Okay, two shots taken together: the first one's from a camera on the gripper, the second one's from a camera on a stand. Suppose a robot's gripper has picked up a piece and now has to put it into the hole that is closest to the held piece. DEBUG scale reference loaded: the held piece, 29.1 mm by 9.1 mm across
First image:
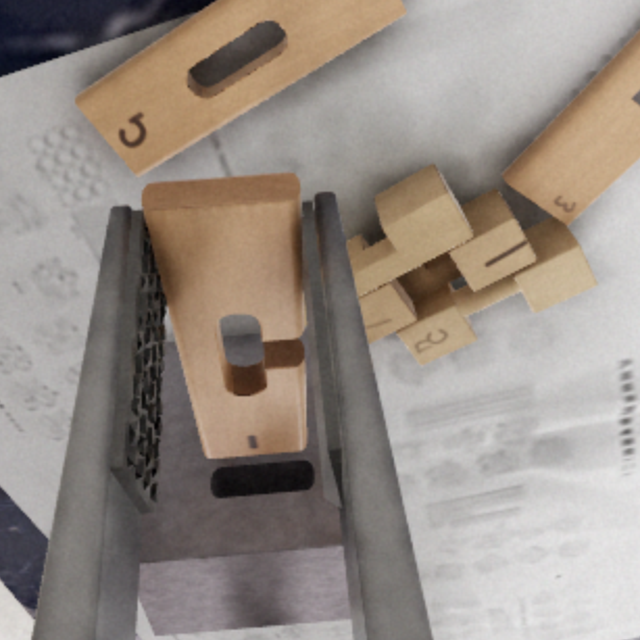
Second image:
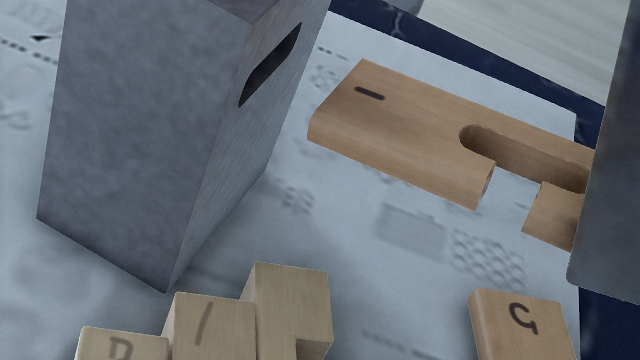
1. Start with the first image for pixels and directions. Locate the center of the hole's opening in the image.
[262, 478]
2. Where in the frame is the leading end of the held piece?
[255, 441]
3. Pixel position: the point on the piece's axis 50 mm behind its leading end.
[239, 329]
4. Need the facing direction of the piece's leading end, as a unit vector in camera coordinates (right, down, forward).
[0.03, 0.70, 0.72]
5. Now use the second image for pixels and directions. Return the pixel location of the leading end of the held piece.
[335, 97]
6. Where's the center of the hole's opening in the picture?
[271, 63]
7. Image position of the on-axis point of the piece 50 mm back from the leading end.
[541, 182]
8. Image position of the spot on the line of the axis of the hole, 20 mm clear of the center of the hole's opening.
[345, 104]
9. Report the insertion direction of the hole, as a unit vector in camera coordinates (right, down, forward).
[-0.87, -0.49, 0.09]
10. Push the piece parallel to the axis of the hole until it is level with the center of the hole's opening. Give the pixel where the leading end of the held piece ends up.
[271, 62]
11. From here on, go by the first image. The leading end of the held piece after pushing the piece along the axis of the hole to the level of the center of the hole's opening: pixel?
[262, 479]
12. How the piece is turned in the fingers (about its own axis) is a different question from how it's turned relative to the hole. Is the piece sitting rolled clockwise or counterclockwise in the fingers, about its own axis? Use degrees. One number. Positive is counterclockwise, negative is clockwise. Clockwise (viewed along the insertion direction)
+0.8
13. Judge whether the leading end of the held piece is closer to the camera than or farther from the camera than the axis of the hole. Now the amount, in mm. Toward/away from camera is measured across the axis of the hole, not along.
closer, 0.2 mm
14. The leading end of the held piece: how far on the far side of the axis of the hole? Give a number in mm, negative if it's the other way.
-0.2
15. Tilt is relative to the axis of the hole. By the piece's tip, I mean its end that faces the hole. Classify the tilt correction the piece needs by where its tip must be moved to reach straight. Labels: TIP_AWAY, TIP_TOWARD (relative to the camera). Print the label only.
TIP_TOWARD
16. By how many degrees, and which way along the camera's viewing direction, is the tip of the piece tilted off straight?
10.2° away from the camera
